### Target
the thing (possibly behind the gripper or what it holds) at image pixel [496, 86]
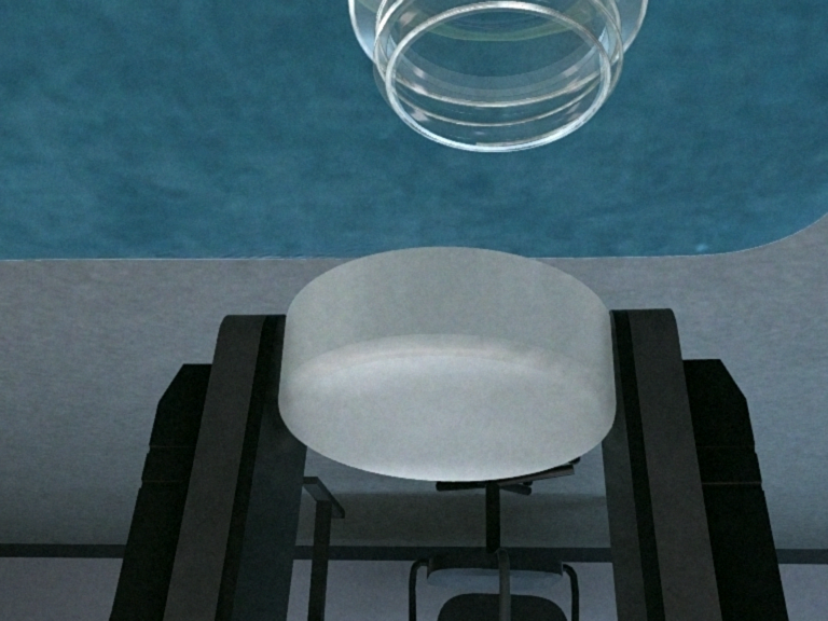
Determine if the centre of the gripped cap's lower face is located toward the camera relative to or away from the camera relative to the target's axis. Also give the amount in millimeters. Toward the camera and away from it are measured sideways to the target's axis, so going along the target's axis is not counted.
Toward, 3 mm

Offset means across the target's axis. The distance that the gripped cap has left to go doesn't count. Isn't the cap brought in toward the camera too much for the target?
Yes

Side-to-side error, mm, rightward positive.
-6 mm

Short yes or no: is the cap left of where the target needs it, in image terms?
Yes

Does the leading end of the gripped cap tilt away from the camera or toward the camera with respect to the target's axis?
Away

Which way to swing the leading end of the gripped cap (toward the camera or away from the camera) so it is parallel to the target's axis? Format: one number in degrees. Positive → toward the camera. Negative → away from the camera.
5
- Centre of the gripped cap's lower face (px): (447, 336)
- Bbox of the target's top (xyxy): [385, 4, 613, 152]
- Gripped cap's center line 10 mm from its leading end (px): (445, 412)
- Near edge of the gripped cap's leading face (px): (442, 245)
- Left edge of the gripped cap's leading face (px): (288, 335)
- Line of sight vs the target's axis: 51°
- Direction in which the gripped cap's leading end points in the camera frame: [0.04, -0.86, 0.51]
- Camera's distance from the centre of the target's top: 13.4 cm
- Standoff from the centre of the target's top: 40 mm
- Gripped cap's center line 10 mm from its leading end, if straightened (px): (446, 415)
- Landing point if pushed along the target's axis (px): (451, 73)
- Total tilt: 5°
